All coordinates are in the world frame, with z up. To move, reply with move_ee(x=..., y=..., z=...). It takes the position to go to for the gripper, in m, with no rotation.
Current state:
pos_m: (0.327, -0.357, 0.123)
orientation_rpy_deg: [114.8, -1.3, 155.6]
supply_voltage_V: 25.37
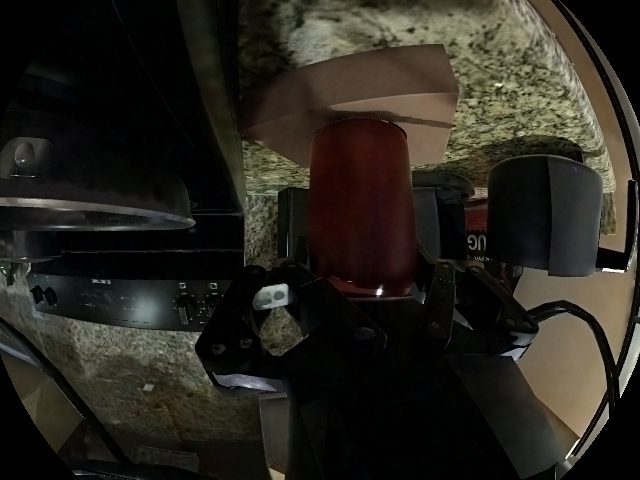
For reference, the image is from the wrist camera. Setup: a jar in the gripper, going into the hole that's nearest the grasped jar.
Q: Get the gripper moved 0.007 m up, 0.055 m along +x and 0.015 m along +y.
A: move_ee(x=0.382, y=-0.342, z=0.130)
